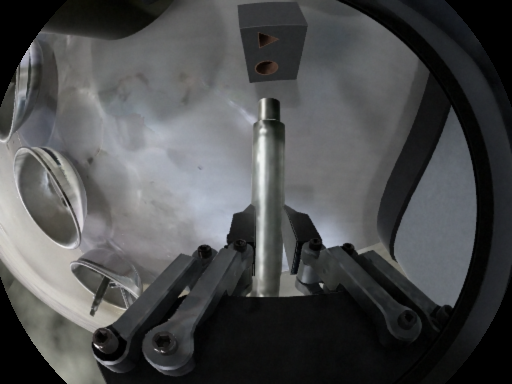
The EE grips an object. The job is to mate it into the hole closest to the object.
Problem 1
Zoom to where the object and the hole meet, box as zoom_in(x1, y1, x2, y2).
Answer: zoom_in(160, 30, 350, 220)
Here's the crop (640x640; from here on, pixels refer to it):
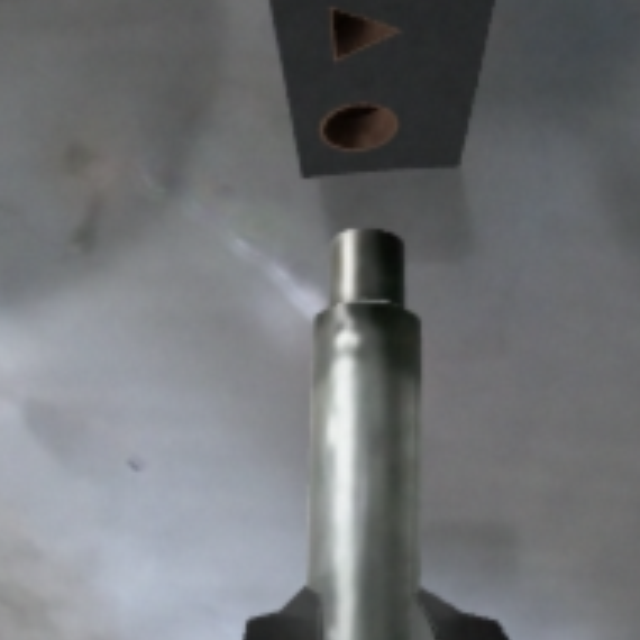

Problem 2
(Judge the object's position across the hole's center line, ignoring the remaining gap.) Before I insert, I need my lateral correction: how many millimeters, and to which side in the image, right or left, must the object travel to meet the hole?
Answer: 2.3 mm, right

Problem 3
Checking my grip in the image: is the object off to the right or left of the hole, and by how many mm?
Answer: Left, 2.3 mm

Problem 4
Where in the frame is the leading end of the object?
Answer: (367, 246)

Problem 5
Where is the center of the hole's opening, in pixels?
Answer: (358, 128)

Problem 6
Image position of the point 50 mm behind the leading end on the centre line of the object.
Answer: (365, 465)

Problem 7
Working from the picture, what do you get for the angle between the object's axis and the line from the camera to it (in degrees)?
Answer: 61°

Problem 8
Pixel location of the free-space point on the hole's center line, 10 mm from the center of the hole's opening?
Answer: (363, 158)

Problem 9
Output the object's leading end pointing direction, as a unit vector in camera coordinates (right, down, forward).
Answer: [0.02, -1.00, 0.03]

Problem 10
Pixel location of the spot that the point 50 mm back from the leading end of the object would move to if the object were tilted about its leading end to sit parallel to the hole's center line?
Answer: (394, 464)

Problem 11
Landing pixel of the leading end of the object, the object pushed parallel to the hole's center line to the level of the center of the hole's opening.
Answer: (349, 129)
